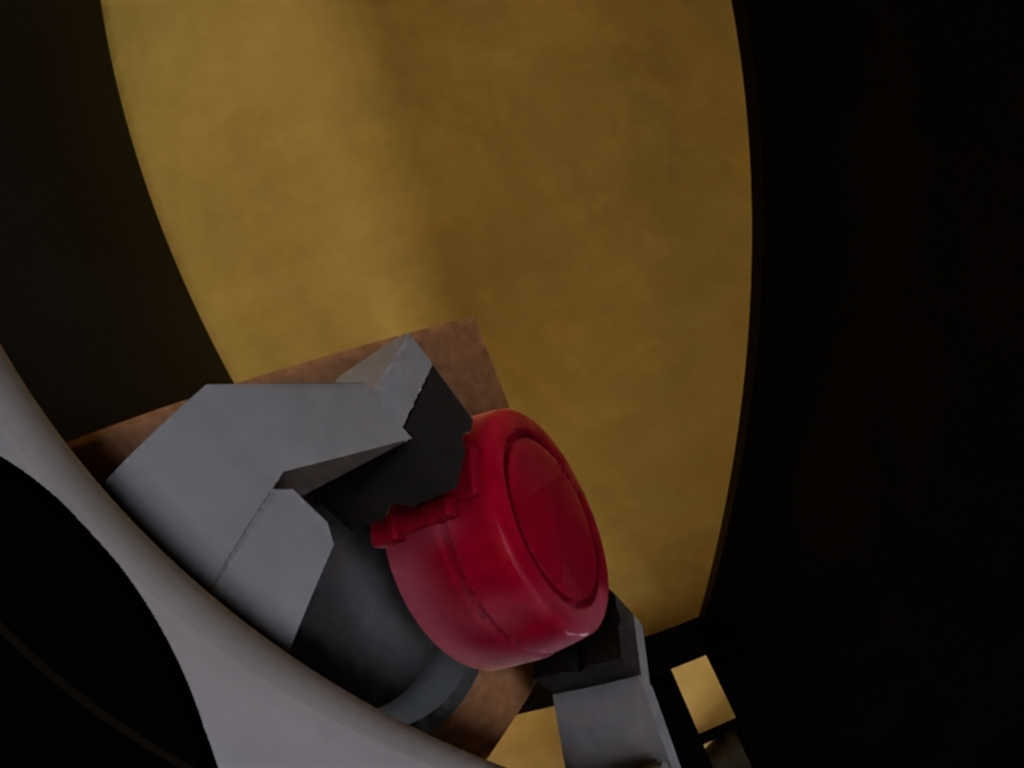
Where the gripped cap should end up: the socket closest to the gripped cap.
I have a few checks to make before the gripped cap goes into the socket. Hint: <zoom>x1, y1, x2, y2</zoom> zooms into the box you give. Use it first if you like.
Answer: <zoom>150, 268, 650, 768</zoom>
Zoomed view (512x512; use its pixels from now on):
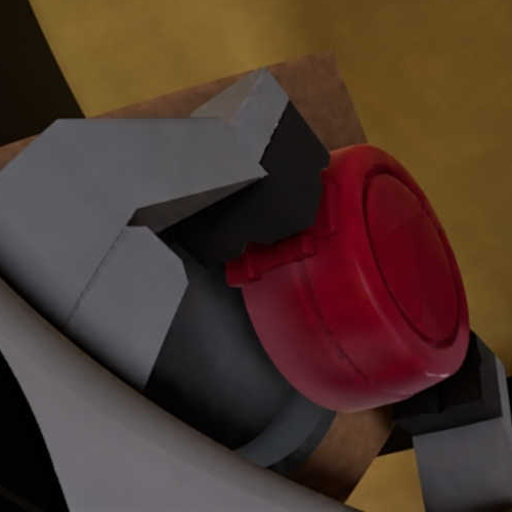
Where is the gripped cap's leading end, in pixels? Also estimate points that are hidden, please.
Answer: (322, 287)
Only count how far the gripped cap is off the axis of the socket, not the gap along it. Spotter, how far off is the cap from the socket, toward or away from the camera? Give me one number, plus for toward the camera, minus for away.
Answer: -10.7 mm
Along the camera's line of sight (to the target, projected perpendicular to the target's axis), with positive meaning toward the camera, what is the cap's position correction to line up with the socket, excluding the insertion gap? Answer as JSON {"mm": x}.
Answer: {"mm": 10.7}
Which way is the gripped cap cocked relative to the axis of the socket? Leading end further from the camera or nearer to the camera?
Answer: Nearer
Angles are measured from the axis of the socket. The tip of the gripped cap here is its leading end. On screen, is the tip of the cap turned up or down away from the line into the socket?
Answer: down
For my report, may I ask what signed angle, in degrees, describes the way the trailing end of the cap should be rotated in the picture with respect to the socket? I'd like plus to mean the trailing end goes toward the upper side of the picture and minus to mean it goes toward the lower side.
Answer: -13.9°
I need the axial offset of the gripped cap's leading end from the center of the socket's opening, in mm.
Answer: 7.7 mm
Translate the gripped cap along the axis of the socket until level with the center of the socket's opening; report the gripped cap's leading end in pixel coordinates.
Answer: (291, 289)
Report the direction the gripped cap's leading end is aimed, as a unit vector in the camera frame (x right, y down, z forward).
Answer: [-0.84, 0.45, 0.32]
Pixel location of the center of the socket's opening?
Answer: (247, 341)
